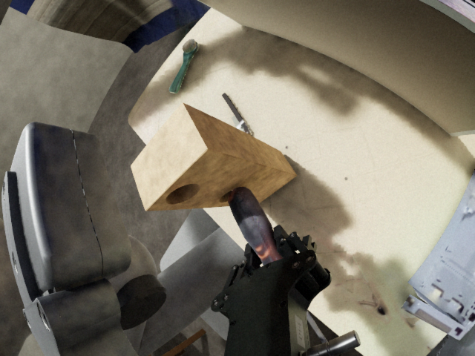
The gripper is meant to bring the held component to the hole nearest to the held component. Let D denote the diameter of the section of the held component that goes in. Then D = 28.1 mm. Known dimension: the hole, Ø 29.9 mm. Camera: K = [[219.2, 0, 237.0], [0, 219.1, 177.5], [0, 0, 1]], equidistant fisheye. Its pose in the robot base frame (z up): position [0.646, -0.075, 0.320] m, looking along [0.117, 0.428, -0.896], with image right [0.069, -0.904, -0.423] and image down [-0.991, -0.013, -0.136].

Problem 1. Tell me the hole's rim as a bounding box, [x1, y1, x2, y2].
[219, 187, 244, 202]
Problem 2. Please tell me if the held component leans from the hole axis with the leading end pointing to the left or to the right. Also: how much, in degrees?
1° right
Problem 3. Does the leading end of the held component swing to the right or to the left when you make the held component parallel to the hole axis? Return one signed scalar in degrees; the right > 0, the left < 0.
-1
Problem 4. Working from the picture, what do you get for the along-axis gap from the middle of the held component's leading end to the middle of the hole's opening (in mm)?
0.9
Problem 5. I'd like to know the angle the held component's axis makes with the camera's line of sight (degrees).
71
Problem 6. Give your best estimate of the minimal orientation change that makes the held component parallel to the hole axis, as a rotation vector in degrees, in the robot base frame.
[1, -1, 0]
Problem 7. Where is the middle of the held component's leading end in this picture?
(235, 189)
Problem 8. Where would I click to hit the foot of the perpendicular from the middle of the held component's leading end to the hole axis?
(232, 195)
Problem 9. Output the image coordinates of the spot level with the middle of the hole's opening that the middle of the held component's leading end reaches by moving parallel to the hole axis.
(235, 188)
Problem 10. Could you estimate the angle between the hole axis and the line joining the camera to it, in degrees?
73
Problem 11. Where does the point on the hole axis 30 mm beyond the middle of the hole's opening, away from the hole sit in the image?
(245, 219)
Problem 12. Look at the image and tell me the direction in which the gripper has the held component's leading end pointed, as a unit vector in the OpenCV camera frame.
[-0.46, -0.81, 0.36]
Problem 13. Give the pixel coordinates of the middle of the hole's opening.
(231, 195)
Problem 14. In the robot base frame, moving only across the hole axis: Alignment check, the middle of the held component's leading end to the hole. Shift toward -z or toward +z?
-z
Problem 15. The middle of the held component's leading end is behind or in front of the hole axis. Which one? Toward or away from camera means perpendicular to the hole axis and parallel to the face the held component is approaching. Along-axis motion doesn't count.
In front
